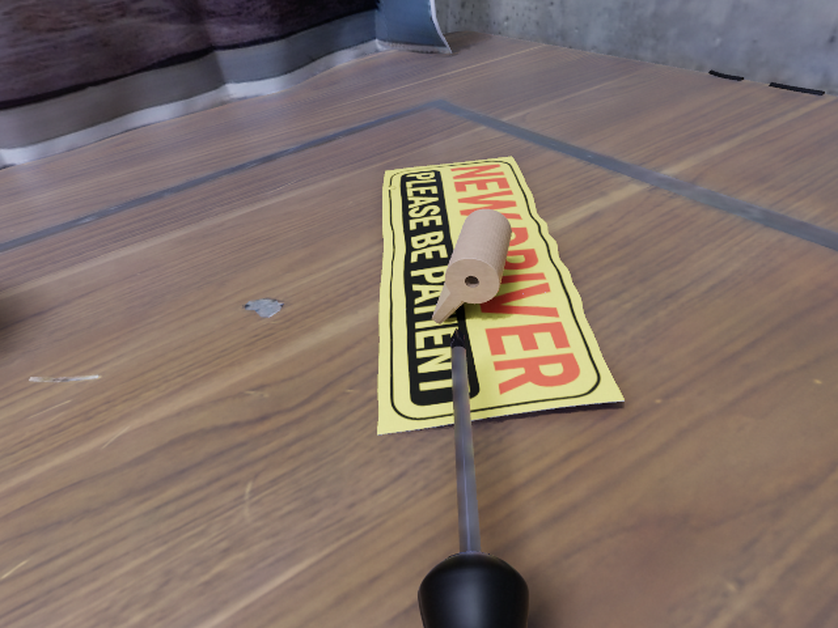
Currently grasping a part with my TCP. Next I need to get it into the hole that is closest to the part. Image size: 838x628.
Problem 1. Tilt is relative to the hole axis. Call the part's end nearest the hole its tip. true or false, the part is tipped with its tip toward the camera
false
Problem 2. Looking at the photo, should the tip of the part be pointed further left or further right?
It should be pointed further right.
